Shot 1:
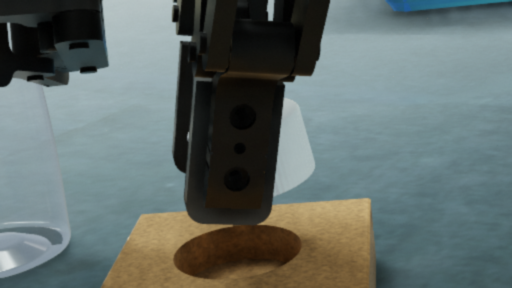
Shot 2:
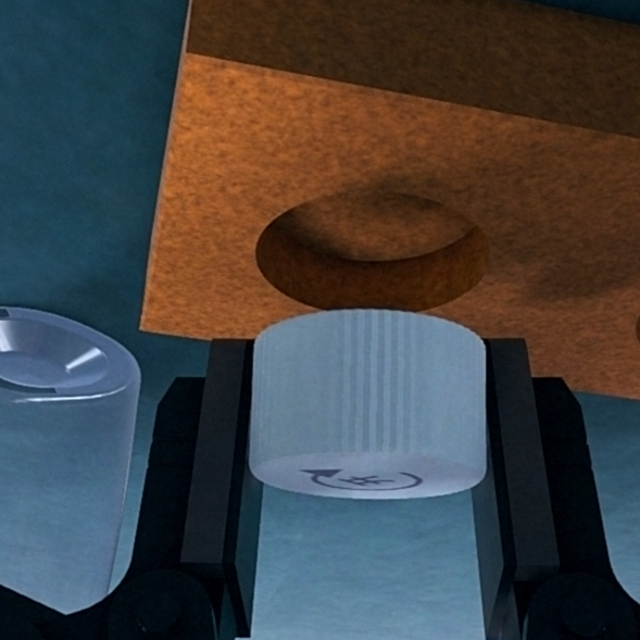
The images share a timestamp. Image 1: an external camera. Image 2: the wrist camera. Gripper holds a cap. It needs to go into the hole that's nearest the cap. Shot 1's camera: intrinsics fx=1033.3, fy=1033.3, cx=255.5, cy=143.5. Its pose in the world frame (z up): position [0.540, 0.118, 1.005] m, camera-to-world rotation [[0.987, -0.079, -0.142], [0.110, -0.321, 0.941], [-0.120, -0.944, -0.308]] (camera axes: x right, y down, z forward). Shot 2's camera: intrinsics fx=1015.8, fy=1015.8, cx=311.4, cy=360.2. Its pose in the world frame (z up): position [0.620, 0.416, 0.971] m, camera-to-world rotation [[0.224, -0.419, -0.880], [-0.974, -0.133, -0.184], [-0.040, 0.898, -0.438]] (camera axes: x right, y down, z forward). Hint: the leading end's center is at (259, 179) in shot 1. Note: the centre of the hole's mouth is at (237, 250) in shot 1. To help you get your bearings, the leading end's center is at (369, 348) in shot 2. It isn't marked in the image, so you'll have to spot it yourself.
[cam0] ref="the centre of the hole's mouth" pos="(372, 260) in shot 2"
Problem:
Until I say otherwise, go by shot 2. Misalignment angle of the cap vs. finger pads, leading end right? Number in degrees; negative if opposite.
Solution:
1
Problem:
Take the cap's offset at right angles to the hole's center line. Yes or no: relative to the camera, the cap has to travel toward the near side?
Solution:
No
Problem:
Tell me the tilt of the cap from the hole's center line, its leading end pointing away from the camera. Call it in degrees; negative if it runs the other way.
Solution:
-8
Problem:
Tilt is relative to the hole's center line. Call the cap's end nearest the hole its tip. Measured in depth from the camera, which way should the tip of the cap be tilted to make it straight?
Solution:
Away from the camera
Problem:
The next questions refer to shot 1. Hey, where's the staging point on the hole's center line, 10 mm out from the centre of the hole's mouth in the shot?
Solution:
(232, 217)
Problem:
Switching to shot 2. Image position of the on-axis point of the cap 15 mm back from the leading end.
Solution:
(367, 454)
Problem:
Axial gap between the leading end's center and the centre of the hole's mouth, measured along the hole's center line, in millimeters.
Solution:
19.7 mm
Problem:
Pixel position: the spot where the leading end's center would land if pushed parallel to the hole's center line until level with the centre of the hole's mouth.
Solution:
(371, 228)
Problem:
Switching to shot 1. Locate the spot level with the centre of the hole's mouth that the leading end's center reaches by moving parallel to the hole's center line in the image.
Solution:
(268, 244)
